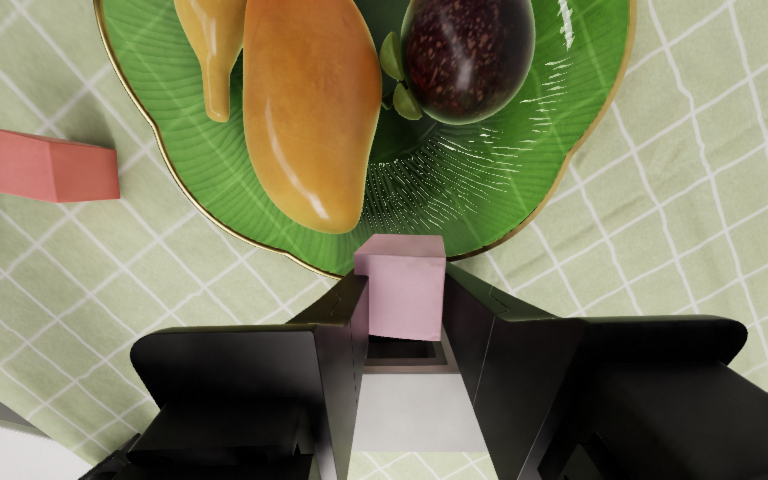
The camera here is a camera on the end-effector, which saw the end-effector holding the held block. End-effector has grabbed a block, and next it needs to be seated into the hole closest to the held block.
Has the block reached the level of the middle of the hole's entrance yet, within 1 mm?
No
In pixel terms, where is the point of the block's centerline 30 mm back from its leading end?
(402, 251)
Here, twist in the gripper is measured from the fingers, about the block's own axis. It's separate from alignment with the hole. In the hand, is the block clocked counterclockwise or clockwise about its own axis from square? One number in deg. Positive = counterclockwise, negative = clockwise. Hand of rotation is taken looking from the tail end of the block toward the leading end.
-14
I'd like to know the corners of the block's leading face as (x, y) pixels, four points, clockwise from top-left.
(376, 294), (439, 299), (440, 344), (356, 333)
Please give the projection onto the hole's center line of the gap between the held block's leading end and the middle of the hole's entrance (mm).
18.3 mm
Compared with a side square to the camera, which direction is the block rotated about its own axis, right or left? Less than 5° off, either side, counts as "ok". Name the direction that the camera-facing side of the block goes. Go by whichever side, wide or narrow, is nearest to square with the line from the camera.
Left
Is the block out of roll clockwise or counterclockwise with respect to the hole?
Clockwise
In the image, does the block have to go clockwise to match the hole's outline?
No.
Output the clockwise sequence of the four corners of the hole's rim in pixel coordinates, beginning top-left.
(367, 314), (425, 314), (436, 358), (359, 358)
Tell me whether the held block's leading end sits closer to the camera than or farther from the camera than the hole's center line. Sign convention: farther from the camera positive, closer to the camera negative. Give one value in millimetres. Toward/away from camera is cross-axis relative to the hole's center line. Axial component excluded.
-11.8
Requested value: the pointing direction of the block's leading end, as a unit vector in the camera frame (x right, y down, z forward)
[0.02, 0.97, 0.24]
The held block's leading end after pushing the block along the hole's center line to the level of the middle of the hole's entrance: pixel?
(403, 348)
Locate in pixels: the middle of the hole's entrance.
(397, 333)
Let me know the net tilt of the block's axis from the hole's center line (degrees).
1°
